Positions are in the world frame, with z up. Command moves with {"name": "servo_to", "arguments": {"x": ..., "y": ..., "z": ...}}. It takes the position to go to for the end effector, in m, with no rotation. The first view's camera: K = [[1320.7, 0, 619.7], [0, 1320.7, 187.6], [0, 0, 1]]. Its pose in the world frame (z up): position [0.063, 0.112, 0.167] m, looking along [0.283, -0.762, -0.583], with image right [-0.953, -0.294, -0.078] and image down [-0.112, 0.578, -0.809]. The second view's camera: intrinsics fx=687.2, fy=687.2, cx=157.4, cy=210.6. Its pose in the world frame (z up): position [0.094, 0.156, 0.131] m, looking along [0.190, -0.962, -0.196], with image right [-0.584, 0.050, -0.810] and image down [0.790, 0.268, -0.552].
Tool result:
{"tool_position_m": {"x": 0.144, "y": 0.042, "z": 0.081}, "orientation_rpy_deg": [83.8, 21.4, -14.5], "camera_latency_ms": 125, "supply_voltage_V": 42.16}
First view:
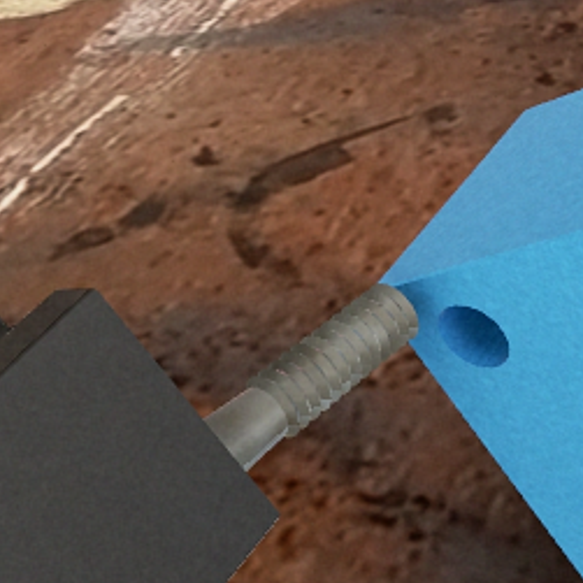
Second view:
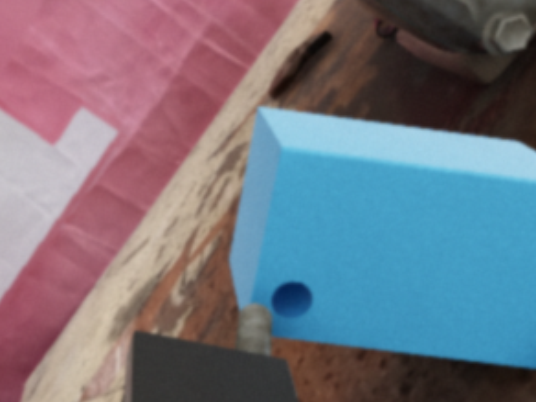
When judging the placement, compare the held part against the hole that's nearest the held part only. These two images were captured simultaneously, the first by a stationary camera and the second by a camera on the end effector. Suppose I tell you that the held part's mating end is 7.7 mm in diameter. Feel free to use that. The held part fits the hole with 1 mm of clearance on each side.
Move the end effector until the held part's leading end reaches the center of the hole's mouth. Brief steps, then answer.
Now at {"x": 0.144, "y": 0.042, "z": 0.081}
Move by {"x": -0.007, "y": -0.004, "z": -0.006}
x: 0.144 - 0.007 = 0.137
y: 0.042 - 0.004 = 0.038
z: 0.081 - 0.006 = 0.075
Answer: {"name": "servo_to", "arguments": {"x": 0.137, "y": 0.038, "z": 0.075}}
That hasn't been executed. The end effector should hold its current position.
{"name": "servo_to", "arguments": {"x": 0.144, "y": 0.042, "z": 0.081}}
